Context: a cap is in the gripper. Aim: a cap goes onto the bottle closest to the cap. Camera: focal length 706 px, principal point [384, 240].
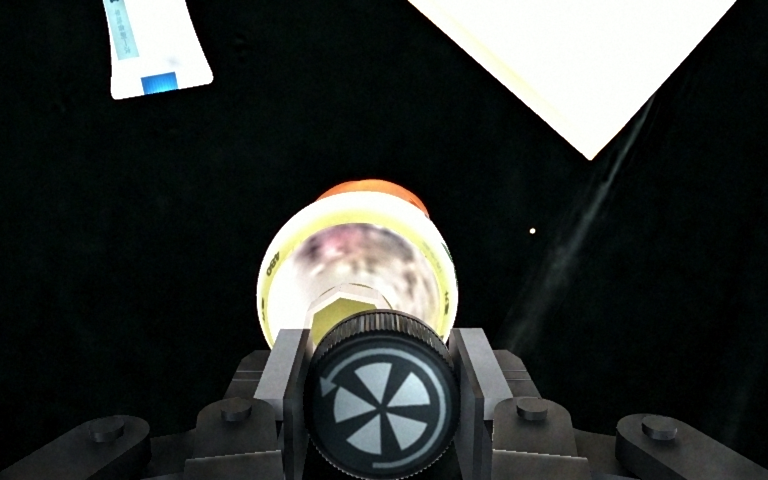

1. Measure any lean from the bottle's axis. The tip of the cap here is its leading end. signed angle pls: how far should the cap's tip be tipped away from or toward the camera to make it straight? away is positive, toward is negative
+2°
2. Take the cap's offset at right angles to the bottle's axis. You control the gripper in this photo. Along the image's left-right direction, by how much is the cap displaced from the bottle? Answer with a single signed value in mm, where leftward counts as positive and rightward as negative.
-8.5 mm
